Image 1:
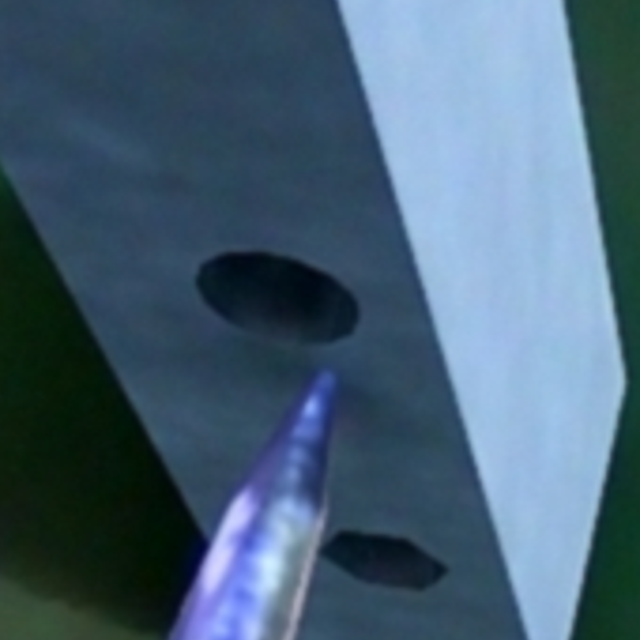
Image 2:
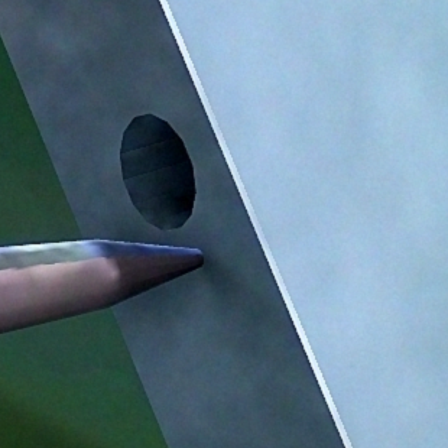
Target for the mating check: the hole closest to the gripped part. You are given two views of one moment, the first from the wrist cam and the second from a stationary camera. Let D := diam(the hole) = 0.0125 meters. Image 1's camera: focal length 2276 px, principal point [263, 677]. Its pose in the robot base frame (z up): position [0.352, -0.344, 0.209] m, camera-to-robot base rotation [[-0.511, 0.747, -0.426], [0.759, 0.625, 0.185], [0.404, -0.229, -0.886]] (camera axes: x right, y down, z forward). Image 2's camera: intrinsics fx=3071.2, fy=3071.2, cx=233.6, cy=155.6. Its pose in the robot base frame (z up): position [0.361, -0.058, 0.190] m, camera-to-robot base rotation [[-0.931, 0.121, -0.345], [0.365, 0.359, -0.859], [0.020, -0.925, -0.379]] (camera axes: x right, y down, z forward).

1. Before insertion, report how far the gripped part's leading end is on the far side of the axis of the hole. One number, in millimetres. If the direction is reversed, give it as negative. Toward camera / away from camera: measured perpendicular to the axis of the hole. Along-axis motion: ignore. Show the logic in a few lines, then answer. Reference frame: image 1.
Image 1: leading end at [325, 377], hole at [277, 299]
Image 2: leading end at [198, 258], hole at [157, 172]
Let g be the gap along the axis, d the offset away from image 1's camera, and s the offset to the right in image 1
s ≈ 5.0 mm
In image 1 it looks 4.7 mm out along the axis: 0.87 g + 0.49 d - 0.01 s = 4.7
In image 2 it looks 9.5 mm across the axis (down is positive): 0.98 d + 0.18 s = 9.5
Solving: g = 0.5 mm, d = 8.8 mm
Final answer: 8.8
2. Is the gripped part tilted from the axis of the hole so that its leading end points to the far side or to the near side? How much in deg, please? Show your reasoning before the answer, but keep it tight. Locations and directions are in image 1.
If it were straight, the gripped part would be seen about 62° from end-on
It's seen about 56° from end-on
Its back end leans 62 - 56 = 6° to the near side, so its leading end points to the far side
Final answer: far side, 6 degrees
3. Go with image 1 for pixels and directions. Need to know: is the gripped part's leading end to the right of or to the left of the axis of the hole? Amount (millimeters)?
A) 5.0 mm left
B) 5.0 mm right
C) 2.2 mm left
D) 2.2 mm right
B
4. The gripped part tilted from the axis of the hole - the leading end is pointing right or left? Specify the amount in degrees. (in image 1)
right, 4 degrees
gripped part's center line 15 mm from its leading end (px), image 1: [268, 537]
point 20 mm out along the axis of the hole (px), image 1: [208, 542]
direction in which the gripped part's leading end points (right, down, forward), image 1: [0.29, -0.84, 0.45]
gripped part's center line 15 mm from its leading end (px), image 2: [72, 278]
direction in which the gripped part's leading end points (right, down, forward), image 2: [0.82, -0.11, 0.56]
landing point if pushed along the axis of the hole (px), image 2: [202, 257]
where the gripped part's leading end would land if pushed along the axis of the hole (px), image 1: [326, 372]
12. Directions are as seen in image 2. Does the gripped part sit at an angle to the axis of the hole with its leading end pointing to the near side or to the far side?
near side
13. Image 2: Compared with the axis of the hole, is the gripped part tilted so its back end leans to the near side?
no
